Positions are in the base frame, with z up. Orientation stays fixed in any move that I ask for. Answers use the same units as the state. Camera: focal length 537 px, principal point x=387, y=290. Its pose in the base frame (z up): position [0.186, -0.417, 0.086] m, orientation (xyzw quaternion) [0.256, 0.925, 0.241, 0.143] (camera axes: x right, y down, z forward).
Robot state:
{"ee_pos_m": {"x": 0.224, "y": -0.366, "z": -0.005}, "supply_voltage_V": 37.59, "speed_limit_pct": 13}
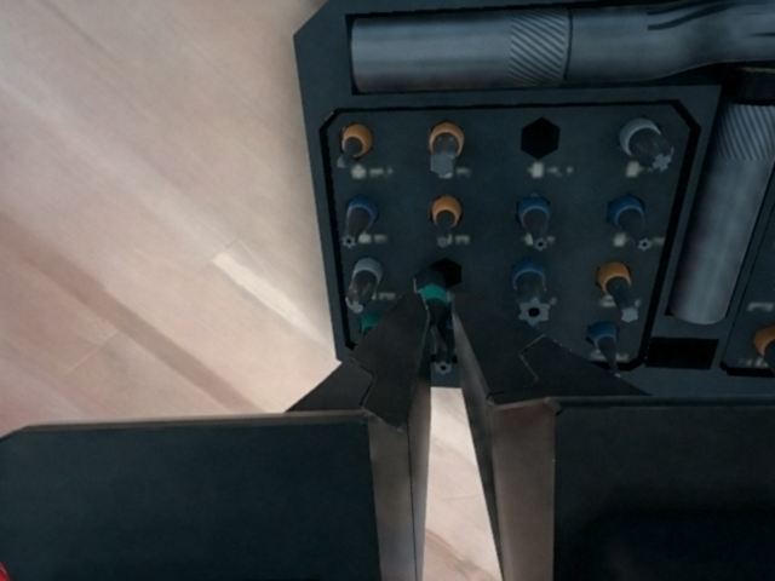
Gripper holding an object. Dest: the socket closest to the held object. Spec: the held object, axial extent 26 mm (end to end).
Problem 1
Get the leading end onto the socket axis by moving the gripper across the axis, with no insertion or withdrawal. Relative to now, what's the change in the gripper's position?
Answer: {"x": -0.004, "y": 0.001, "z": 0.000}
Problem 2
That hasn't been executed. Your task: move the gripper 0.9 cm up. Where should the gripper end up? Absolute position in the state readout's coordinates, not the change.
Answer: {"x": 0.224, "y": -0.366, "z": 0.004}
